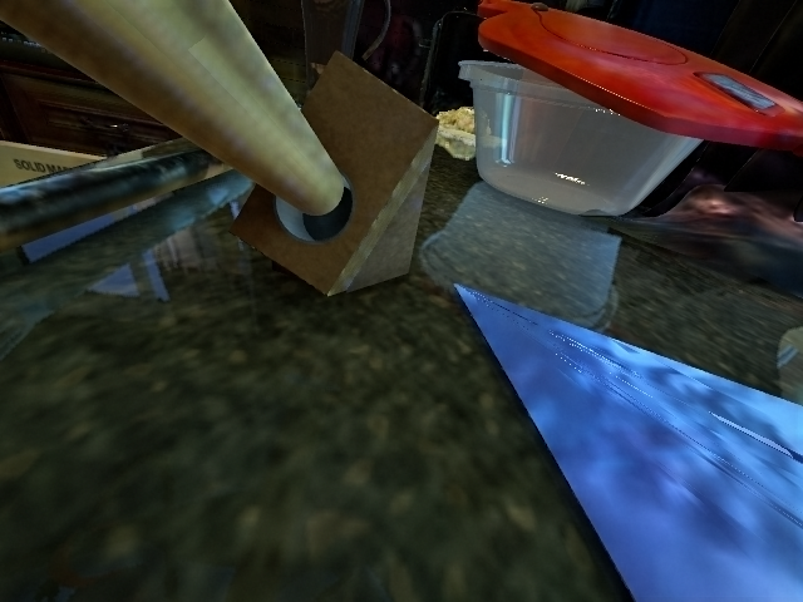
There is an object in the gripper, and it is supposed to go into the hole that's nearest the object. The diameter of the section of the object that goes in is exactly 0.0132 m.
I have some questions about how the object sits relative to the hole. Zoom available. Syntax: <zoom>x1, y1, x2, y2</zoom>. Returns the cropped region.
<zoom>160, 70, 370, 280</zoom>
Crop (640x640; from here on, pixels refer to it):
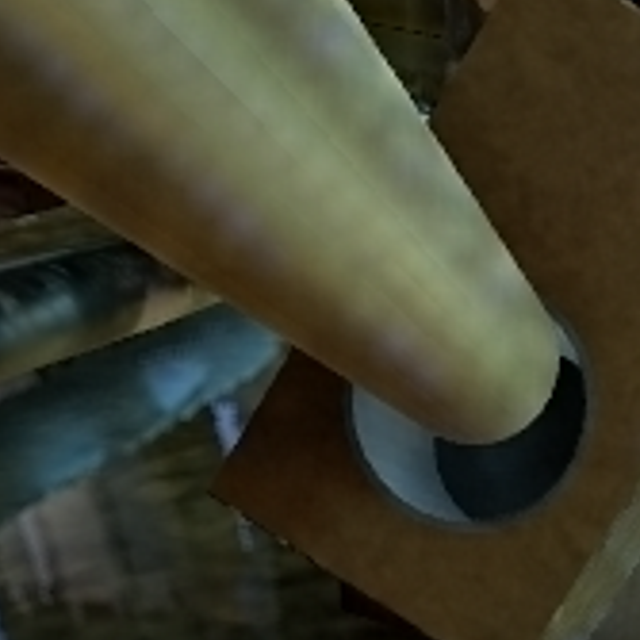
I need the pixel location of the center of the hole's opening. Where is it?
(469, 403)
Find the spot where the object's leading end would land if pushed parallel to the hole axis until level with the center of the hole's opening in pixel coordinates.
(484, 367)
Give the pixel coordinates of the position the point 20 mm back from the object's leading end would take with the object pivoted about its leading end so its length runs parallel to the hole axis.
(382, 274)
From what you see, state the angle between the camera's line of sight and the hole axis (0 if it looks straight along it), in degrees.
19.1
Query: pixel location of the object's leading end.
(478, 362)
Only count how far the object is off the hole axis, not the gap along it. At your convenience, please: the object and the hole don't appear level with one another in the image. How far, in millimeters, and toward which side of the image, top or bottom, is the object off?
Toward the top, 2.7 mm
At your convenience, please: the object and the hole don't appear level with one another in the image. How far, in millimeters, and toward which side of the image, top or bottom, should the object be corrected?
Toward the bottom, 2.7 mm
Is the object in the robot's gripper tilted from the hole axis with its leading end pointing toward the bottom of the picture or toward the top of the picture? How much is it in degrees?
0.8 deg down
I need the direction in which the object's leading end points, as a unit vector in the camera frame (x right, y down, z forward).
[0.02, -0.08, 1.00]
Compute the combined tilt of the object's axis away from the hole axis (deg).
0.8
